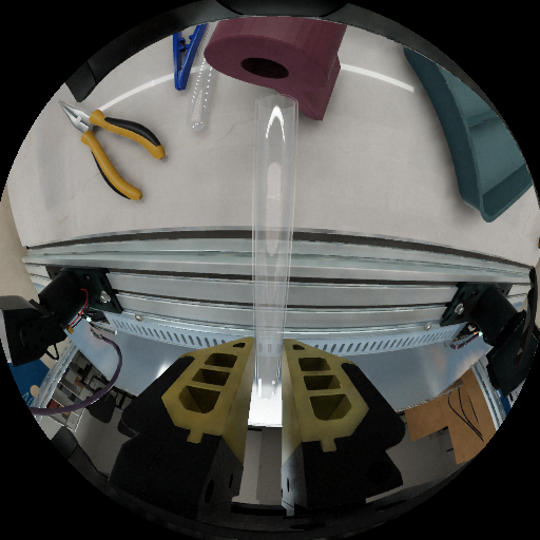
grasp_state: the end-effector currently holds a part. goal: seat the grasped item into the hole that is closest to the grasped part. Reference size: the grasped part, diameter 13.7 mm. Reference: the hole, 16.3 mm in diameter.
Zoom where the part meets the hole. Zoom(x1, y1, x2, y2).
zoom(110, 0, 380, 270)
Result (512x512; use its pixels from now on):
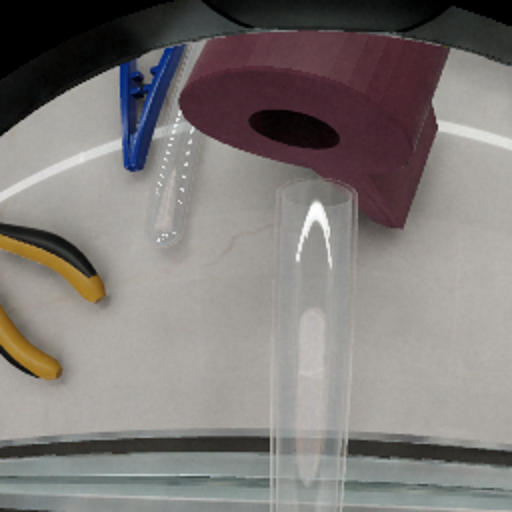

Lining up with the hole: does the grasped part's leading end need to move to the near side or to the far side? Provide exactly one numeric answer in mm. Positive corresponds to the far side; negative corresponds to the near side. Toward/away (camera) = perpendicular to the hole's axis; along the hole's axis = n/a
0.9

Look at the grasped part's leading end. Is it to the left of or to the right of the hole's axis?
right

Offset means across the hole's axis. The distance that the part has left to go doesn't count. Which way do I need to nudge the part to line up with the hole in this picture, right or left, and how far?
Left, 7.5 mm

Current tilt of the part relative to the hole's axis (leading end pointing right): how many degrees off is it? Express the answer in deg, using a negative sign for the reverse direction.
-13

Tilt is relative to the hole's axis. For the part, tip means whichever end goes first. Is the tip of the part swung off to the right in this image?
No.

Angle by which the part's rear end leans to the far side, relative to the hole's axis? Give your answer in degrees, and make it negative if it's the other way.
-11

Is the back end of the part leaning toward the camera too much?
Yes

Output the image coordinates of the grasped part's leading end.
(316, 193)

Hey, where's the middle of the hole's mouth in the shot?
(293, 130)

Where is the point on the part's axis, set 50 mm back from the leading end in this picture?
(307, 466)

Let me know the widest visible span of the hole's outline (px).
94 px

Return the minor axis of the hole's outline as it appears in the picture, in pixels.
34 px

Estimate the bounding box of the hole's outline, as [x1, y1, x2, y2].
[248, 109, 339, 149]

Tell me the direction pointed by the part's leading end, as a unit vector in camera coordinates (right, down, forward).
[0.03, -0.91, -0.41]

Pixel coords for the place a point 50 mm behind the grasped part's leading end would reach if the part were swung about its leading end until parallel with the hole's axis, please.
(245, 443)

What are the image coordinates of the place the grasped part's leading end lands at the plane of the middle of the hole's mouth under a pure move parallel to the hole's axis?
(336, 140)
